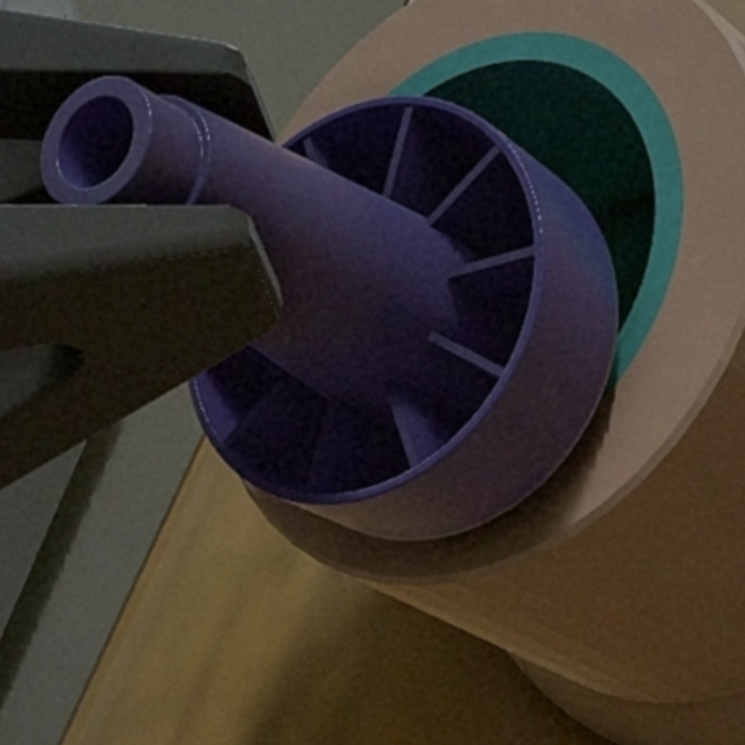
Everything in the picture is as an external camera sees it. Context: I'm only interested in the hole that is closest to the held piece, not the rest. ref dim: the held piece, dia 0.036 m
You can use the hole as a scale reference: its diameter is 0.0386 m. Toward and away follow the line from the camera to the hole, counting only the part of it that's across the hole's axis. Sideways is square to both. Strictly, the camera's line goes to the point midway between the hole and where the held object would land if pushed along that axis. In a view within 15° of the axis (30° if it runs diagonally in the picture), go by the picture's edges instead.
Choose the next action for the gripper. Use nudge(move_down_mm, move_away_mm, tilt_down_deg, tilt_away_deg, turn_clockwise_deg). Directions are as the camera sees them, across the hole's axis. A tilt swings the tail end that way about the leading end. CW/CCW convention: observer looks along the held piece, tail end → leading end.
nudge(-7.9, 6.2, 0, 4, 0)
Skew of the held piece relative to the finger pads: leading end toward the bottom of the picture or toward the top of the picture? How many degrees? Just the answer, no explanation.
1 deg up
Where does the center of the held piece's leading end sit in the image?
(452, 353)
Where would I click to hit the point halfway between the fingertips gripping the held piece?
(263, 185)
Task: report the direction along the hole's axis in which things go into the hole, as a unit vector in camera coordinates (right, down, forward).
[0.61, 0.30, 0.73]
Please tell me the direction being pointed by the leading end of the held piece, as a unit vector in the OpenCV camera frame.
[0.56, 0.27, 0.78]
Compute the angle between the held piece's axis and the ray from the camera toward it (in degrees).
38
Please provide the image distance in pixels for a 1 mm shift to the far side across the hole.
8.2
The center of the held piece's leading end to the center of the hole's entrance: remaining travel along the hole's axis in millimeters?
2.0 mm
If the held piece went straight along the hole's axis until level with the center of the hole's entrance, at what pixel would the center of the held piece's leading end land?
(466, 361)
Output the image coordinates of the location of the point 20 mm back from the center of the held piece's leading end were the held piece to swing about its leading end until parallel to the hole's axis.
(313, 270)
